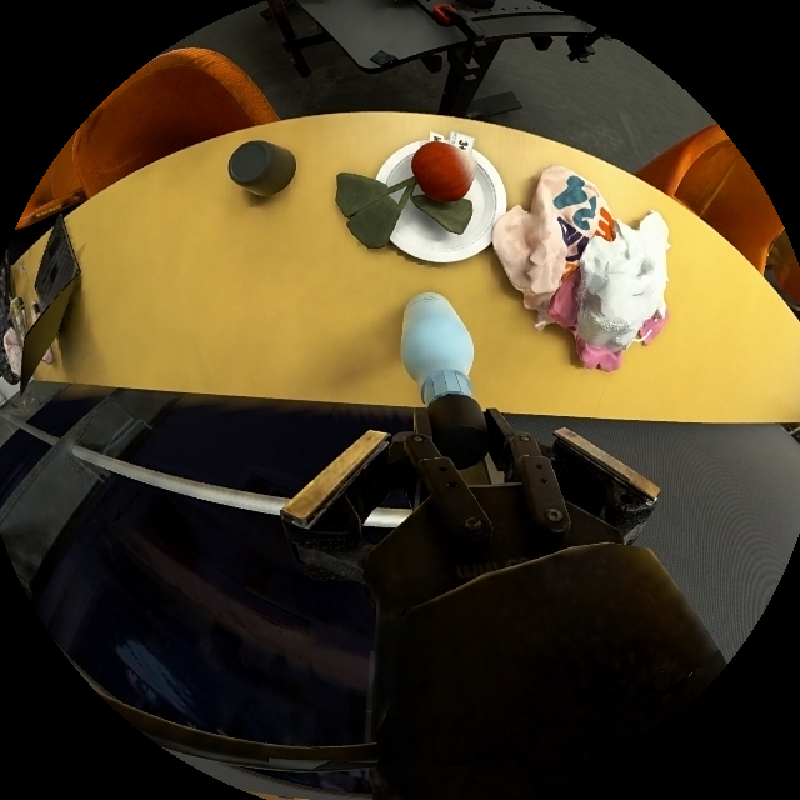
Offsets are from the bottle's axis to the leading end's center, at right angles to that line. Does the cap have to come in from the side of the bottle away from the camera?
Yes

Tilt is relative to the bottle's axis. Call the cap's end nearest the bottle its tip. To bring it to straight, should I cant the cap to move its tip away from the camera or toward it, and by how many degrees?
Tip away from the camera, 6.0°
